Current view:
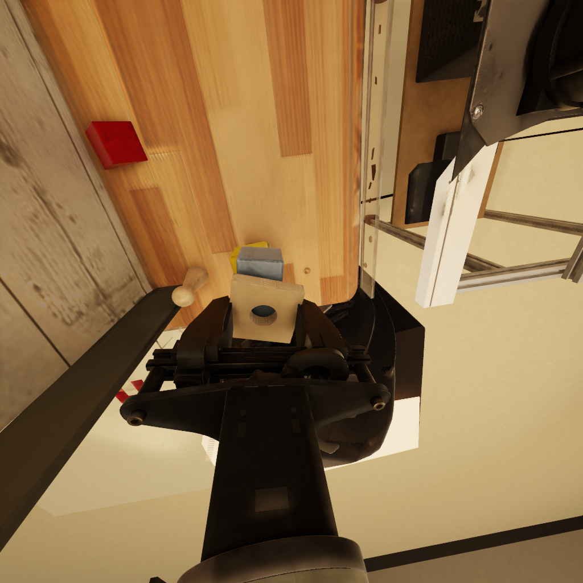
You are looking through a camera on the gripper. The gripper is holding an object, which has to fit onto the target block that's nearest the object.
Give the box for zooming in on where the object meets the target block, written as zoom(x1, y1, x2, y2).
zoom(200, 240, 330, 370)
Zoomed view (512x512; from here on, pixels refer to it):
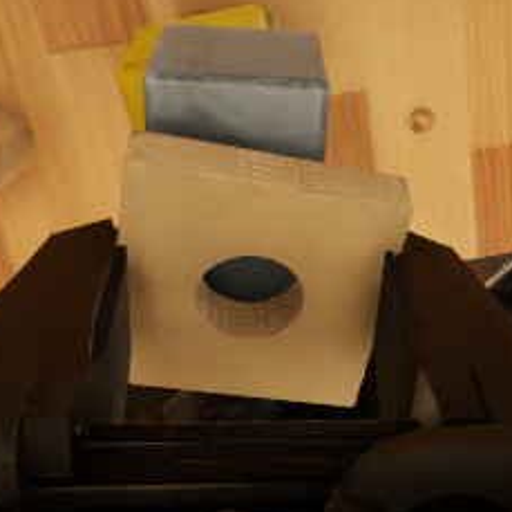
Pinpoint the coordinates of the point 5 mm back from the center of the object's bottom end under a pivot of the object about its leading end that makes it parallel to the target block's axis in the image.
(252, 278)
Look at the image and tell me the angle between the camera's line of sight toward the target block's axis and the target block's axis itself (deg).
30°
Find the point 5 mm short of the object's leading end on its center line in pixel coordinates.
(252, 281)
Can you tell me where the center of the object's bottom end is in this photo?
(252, 262)
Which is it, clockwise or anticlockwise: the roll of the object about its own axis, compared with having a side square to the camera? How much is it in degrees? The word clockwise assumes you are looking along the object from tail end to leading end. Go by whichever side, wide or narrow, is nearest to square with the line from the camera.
clockwise, 8°
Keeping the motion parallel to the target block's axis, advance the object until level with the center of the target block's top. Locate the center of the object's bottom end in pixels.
(252, 246)
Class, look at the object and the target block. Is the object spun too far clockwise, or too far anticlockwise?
clockwise
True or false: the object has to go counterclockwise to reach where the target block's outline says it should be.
True.
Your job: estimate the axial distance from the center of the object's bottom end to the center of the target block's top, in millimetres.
5.4 mm
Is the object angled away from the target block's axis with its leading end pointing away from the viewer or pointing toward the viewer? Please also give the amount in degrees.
toward, 7°
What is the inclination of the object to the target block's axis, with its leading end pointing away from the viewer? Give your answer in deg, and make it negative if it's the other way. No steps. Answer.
-7
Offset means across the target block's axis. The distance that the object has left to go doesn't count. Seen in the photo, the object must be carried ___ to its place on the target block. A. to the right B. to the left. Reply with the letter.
B
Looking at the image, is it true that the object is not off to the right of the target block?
No
